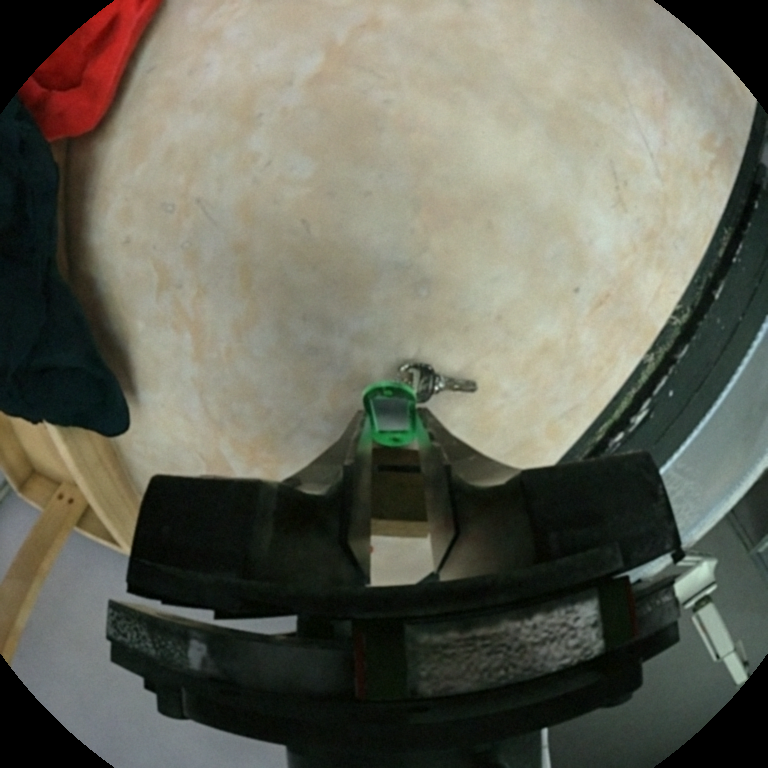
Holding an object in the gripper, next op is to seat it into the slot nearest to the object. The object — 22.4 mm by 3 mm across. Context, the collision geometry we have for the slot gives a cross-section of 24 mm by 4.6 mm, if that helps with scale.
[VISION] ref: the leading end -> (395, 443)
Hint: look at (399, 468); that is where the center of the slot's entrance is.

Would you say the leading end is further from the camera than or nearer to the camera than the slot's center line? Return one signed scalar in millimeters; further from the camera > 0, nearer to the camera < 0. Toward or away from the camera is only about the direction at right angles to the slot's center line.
8.7

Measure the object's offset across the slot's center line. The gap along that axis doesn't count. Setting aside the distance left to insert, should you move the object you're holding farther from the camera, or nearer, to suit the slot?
Nearer

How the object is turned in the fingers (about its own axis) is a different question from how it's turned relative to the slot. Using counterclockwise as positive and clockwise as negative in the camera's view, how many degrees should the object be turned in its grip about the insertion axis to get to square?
+5°

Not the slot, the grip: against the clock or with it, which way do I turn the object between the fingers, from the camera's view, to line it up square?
against

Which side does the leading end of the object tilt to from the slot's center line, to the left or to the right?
Right

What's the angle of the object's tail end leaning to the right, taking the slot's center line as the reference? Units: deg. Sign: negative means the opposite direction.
-2

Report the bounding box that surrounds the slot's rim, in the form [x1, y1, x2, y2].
[376, 464, 421, 473]

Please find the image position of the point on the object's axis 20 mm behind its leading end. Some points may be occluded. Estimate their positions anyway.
(392, 423)

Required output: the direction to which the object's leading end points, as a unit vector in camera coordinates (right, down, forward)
[0.10, 0.63, 0.77]

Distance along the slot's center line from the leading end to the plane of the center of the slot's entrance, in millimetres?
11.7 mm

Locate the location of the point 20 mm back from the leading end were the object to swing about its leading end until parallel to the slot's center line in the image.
(393, 422)

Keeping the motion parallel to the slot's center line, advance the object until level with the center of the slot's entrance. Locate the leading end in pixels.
(396, 454)
